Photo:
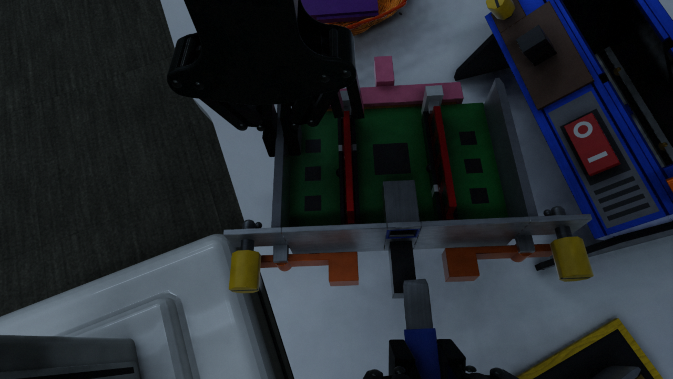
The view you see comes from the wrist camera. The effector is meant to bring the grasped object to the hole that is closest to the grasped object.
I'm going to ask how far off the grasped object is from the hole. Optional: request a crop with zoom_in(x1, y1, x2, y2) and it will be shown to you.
zoom_in(310, 159, 530, 379)
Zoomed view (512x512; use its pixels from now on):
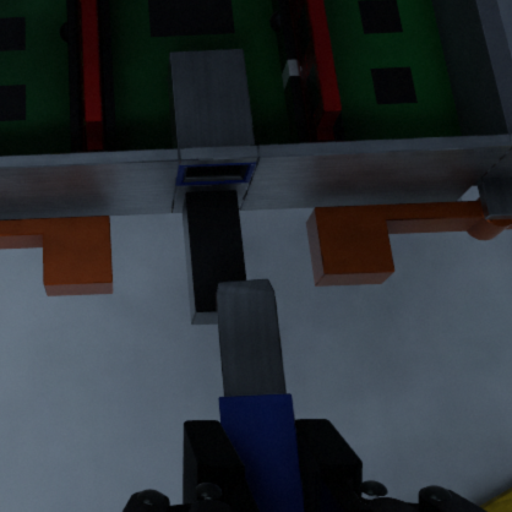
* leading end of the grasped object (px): x=244, y=284
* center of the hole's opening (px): x=215, y=174
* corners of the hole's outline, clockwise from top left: x=187, y=167, x=247, y=165, x=242, y=181, x=184, y=183
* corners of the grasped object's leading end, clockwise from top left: x=216, y=281, x=270, y=277, x=272, y=286, x=220, y=290
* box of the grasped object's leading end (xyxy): [216, 277, 272, 290]
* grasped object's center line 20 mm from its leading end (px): x=254, y=383
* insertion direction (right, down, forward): [-0.02, -0.90, 0.44]
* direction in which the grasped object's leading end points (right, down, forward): [-0.01, -0.90, 0.45]
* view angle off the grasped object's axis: 77 deg
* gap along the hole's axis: 25.3 mm
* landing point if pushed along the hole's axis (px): x=233, y=170

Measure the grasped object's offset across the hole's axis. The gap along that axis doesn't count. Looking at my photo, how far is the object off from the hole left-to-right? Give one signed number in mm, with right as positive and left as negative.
+3.9 mm

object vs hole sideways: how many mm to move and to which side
3.9 mm, left

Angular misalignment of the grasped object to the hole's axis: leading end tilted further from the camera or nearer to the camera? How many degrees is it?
further, 1 deg

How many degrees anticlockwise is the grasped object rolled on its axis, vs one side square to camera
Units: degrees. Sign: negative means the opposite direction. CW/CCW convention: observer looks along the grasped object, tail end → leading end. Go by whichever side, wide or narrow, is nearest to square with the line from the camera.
2

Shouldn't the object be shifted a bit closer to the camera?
No

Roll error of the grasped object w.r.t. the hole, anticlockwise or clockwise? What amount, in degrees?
anticlockwise, 10 deg

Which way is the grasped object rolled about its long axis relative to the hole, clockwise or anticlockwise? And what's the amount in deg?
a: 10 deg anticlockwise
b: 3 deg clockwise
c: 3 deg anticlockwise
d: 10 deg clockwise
a

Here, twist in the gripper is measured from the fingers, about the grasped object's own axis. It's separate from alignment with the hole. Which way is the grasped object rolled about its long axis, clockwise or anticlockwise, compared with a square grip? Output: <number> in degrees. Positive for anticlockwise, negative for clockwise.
15
